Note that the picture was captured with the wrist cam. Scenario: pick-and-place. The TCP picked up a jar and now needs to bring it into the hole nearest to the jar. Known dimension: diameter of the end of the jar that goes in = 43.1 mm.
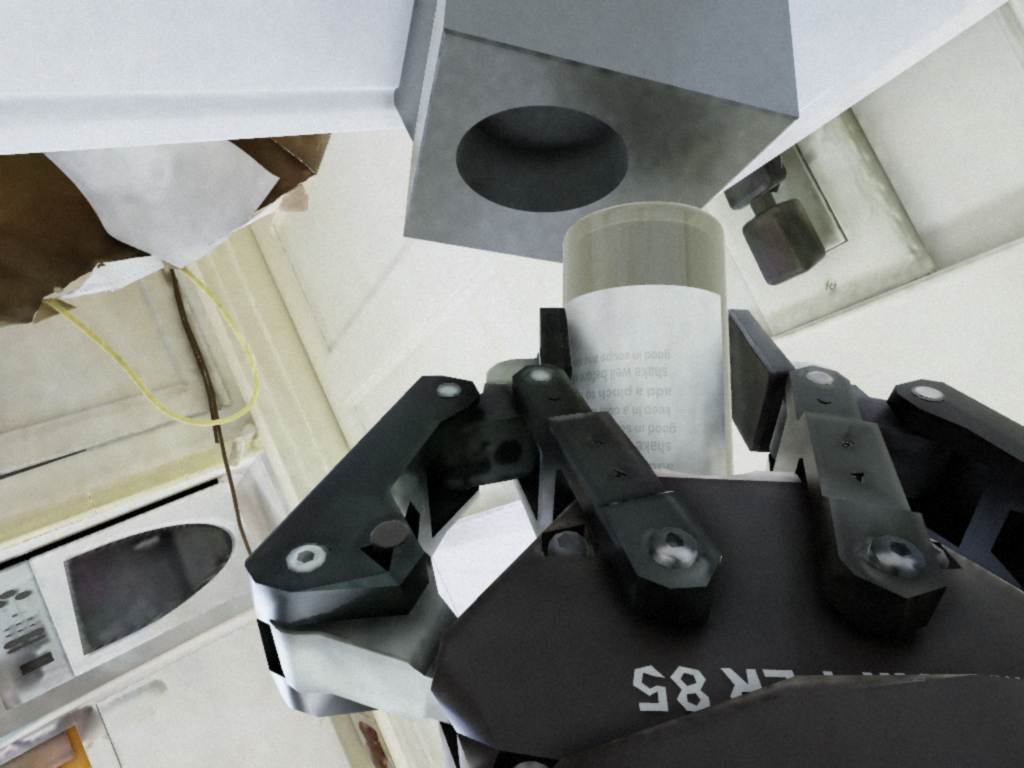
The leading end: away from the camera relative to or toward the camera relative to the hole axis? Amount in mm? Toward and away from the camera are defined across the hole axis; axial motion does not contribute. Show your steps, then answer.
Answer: Leading end at (641, 234), hole at (541, 166)
Gap along the axis ≈ 13.0 mm
Pushed straight in, it lands at (641, 192)
Its miss has a component of 29.3 px away from the camera
Scale that way ≈ 2.15 px/mm
Offset = 29.3 / 2.15 = 13.6 mm
=> Away, 13.6 mm
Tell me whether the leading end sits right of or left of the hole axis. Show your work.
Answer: Leading end at (641, 234), hole at (541, 166)
Gap along the axis ≈ 13.0 mm
Pushed straight in, it lands at (641, 192)
Its miss has a component of 99.8 px right
Scale that way ≈ 3.68 px/mm
Offset = 99.8 / 3.68 = 27.1 mm
=> Right
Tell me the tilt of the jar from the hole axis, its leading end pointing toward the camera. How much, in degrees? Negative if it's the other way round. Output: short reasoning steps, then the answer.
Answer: If it were straight, the jar would be seen about 61° from end-on
It's seen about 67° from end-on
Its rear end leans 67 - 61 = 6° away from the camera, so its leading end points toward the camera
=> 6
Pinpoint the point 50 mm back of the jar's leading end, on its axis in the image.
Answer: (643, 413)
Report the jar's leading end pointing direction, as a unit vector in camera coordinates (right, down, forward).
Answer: [0.02, -0.98, 0.17]
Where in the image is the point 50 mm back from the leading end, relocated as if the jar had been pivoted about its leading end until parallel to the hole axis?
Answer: (643, 410)
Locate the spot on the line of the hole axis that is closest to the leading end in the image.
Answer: (539, 209)
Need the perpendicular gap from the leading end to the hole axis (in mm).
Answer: 30.3 mm
